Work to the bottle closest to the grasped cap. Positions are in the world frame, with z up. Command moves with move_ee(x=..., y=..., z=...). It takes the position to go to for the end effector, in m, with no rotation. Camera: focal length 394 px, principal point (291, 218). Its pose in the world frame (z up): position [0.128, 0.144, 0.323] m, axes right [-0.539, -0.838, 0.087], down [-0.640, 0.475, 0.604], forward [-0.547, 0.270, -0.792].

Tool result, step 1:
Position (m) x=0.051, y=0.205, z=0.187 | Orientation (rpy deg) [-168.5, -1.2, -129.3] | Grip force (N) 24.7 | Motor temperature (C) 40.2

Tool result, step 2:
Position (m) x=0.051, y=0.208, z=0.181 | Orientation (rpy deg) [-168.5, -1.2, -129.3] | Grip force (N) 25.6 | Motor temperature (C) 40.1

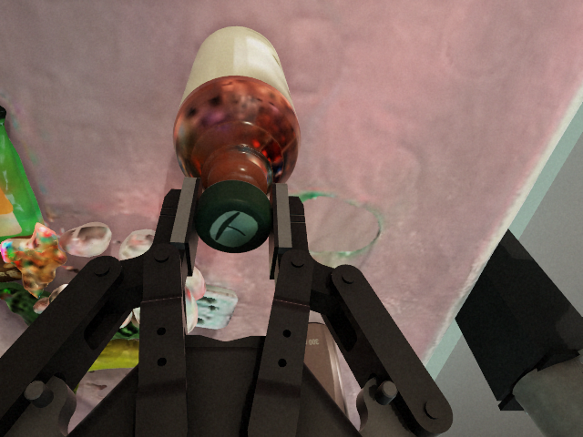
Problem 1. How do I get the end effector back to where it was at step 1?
move_ee(x=0.051, y=0.205, z=0.187)
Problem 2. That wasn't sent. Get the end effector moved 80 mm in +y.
move_ee(x=0.051, y=0.288, z=0.181)
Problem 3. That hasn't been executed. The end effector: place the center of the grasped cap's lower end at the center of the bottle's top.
move_ee(x=0.055, y=0.204, z=0.179)
